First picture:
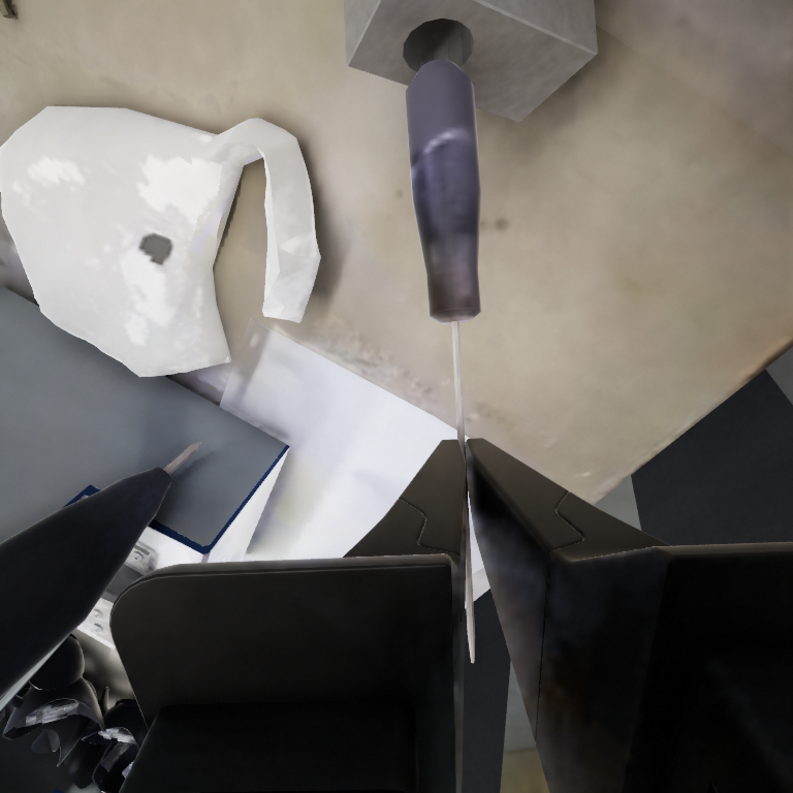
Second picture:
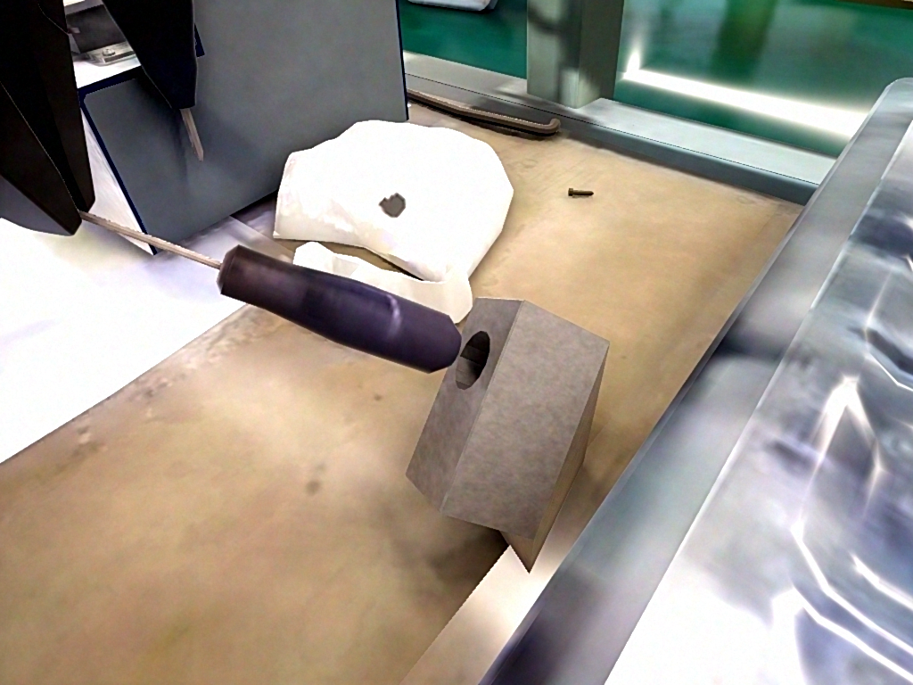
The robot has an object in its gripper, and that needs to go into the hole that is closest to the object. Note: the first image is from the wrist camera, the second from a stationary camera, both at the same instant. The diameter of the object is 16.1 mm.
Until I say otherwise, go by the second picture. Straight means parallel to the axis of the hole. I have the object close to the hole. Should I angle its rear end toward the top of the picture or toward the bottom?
Top
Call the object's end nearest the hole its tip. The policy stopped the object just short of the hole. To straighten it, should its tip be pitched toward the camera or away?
Its tip should be pitched away from the camera.
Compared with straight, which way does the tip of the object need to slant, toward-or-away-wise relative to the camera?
Away from the camera
